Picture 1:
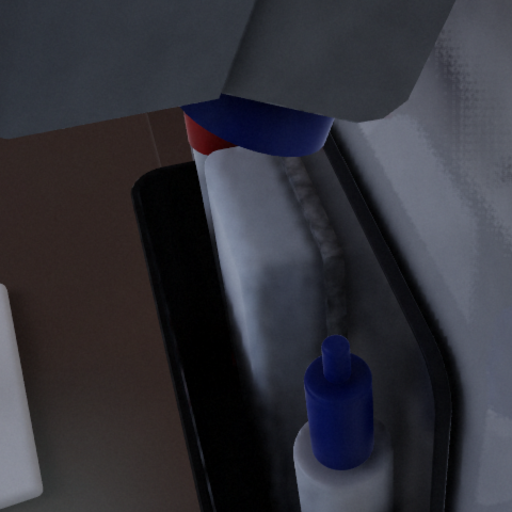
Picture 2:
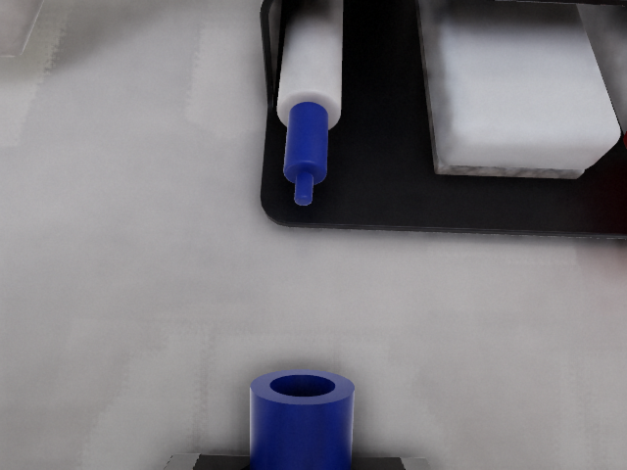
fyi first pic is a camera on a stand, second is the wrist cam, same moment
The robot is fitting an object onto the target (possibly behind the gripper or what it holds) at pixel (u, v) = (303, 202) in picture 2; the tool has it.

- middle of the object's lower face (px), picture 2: [302, 384]
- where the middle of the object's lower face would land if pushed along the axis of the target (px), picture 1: [280, 348]
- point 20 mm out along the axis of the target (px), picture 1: [330, 246]
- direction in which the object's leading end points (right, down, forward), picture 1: [-0.40, 0.75, 0.53]
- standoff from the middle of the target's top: 43 mm

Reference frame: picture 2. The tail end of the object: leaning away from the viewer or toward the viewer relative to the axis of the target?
away

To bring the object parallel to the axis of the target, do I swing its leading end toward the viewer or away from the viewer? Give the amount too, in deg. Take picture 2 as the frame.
away, 25 degrees

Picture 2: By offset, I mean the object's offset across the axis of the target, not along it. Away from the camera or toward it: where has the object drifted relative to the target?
Toward it

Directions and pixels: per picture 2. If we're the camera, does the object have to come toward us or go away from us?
away from us
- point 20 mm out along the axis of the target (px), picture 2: [299, 280]
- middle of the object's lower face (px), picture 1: [251, 110]
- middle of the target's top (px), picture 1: [335, 342]
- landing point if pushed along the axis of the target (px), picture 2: [310, 184]
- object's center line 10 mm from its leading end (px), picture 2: [301, 440]

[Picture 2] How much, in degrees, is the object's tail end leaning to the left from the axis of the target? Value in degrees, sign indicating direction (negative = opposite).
-1
